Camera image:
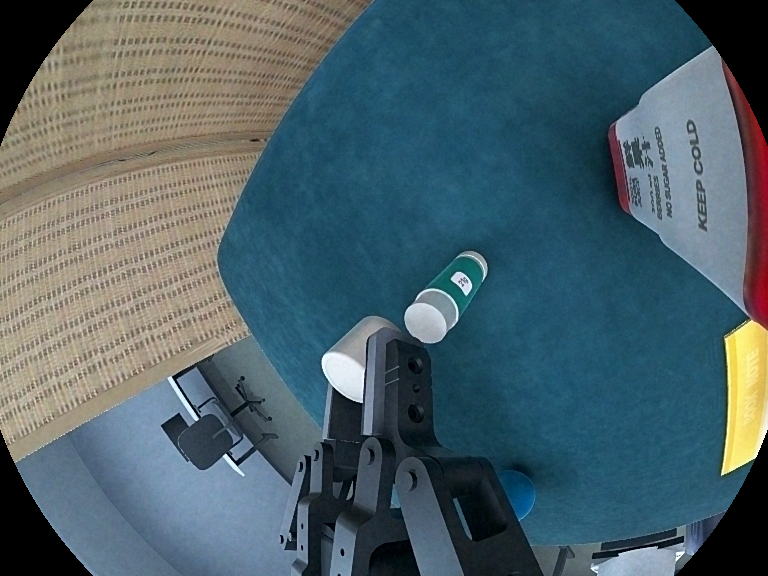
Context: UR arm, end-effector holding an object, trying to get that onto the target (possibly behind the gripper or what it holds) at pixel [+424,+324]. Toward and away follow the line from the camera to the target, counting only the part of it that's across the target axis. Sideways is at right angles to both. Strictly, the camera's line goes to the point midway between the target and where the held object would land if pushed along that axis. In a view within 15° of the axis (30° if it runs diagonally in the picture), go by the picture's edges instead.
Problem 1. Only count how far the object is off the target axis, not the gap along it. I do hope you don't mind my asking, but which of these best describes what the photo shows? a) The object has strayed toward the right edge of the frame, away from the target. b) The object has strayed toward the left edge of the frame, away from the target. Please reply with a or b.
b
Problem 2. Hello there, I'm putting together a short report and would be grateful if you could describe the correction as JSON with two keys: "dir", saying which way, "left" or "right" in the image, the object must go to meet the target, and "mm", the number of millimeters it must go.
{"dir": "right", "mm": 8.7}
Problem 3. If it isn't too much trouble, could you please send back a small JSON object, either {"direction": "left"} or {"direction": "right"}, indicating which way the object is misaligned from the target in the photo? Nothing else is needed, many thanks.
{"direction": "left"}
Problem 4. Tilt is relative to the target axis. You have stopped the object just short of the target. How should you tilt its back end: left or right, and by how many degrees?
Left, 3°
